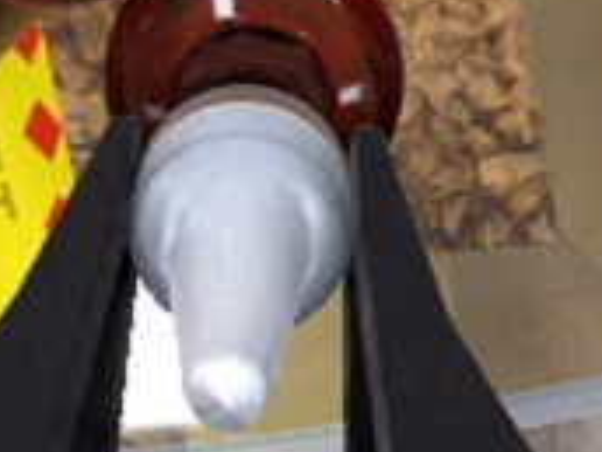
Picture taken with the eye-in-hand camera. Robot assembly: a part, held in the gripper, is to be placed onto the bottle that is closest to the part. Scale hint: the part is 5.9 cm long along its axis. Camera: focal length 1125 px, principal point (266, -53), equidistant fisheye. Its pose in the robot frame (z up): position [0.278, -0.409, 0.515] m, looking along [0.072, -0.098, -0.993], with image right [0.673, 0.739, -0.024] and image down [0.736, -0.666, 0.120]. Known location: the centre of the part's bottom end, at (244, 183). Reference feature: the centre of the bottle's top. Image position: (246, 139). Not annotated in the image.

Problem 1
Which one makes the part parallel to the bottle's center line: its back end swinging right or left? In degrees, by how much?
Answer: left, 1.1°
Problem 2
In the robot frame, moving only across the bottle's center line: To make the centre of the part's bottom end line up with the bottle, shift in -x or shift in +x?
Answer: -x
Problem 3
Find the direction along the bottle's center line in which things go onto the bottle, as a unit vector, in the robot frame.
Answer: [0.00, 0.00, -1.00]
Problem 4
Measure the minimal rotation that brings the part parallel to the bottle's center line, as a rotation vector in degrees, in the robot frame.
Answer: [0, -1, 0]
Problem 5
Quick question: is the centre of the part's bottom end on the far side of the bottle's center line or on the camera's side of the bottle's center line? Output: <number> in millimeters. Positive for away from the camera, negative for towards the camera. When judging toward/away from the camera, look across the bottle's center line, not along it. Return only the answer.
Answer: 5.3
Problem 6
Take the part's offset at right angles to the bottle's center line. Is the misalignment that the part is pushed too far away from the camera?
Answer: Yes
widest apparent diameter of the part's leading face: 207 px
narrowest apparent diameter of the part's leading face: 192 px
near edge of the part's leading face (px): (258, 84)
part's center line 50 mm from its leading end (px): (232, 360)
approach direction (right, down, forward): [0.02, -0.12, 0.99]
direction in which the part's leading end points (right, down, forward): [0.01, -0.13, 0.99]
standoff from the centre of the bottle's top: 3.1 mm
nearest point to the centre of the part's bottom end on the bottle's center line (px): (245, 145)
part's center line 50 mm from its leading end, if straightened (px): (222, 354)
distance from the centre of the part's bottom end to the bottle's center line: 5.3 mm
